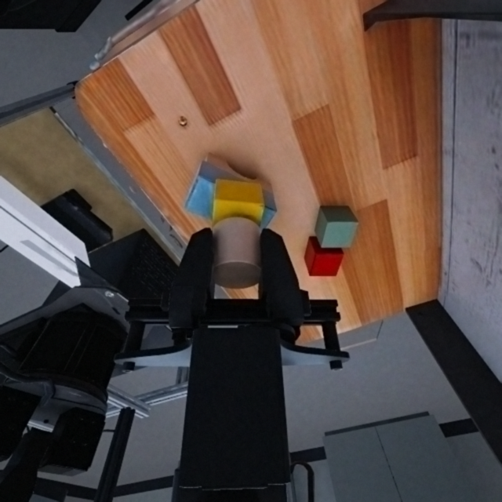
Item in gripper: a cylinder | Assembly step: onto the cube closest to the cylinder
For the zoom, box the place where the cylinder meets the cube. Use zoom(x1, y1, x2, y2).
zoom(170, 160, 300, 290)
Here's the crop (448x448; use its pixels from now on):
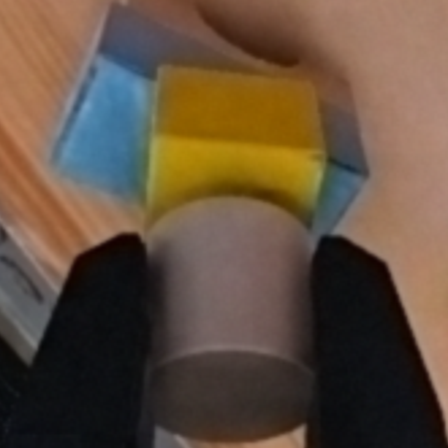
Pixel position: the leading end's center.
[228, 250]
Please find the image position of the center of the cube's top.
[230, 217]
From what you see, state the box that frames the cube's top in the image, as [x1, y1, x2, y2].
[140, 137, 328, 288]
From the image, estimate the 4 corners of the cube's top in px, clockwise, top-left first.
[150, 137], [328, 156], [300, 288], [140, 274]
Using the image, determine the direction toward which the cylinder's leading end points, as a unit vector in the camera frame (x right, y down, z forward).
[-0.02, -0.81, 0.59]
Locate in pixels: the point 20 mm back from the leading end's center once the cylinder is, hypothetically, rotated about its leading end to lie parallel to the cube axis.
[230, 324]
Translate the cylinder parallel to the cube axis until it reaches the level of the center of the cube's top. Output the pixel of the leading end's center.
[228, 232]
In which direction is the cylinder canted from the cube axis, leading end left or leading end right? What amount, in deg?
1 degree right
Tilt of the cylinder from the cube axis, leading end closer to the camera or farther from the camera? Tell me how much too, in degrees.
14 degrees closer
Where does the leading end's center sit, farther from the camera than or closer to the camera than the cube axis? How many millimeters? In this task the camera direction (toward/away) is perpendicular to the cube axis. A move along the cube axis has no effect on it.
3.2 mm farther
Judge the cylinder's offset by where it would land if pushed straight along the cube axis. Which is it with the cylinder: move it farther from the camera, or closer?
Move it closer to the camera, 3.2 mm.
